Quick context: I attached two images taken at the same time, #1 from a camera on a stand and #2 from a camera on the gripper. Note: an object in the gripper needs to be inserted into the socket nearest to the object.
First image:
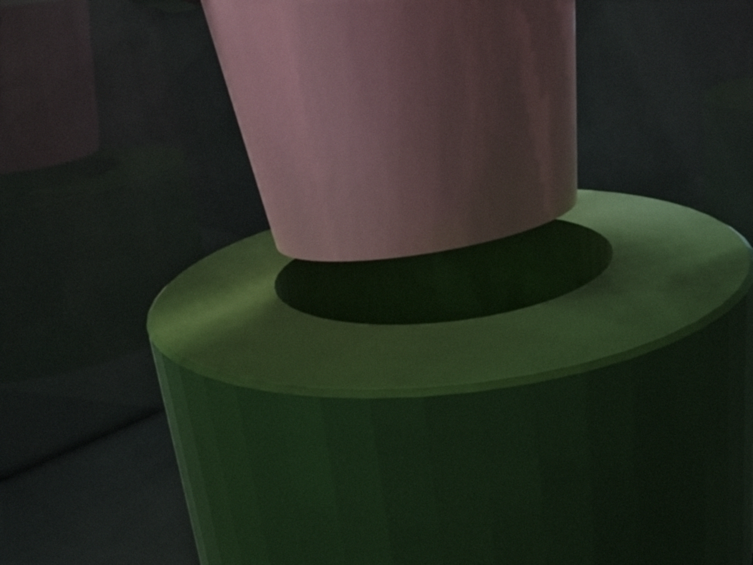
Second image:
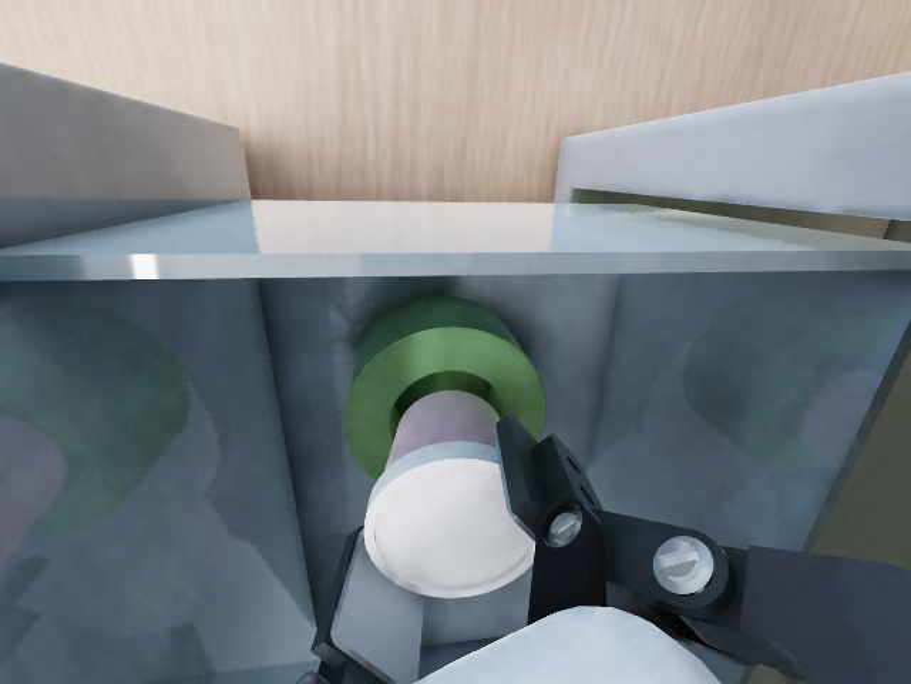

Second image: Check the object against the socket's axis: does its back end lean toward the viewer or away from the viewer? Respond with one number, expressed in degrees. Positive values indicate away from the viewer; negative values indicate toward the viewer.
-1.4

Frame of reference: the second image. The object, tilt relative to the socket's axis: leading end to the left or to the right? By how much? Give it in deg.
Right, 4.3 degrees

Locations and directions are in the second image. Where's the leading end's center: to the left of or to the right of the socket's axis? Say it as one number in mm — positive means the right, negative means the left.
0

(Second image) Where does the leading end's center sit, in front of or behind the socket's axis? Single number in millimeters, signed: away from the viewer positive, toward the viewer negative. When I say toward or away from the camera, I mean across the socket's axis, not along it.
2

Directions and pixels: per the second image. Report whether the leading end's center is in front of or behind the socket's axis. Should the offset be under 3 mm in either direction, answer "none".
none

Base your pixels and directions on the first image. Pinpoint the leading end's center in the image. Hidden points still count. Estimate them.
[424, 218]

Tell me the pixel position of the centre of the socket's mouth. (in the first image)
[440, 260]

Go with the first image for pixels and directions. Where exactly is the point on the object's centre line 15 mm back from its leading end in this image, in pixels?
[408, 116]

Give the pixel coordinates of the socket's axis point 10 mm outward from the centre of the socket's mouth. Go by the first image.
[433, 195]

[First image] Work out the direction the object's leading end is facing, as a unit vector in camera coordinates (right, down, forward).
[0.17, 0.95, 0.26]

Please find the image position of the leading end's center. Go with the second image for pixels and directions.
[450, 436]

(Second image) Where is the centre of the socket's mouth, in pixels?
[448, 422]

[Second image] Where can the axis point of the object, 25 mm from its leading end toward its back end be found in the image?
[453, 477]

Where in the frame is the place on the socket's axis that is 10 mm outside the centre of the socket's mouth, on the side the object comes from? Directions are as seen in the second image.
[451, 436]

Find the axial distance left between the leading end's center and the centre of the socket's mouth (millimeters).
7 mm

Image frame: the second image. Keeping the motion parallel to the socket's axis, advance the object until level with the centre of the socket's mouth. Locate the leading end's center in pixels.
[448, 427]

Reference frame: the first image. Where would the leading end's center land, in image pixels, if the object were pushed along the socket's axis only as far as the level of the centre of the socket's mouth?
[429, 264]

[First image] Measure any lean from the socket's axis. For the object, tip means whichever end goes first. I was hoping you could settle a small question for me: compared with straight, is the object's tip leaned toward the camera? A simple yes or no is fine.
Yes

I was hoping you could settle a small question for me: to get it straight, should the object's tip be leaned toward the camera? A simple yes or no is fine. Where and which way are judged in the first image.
No

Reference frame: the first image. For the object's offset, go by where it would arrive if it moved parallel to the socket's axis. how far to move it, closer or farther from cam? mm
farther, 1 mm

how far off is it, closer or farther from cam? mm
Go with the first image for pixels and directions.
closer, 1 mm
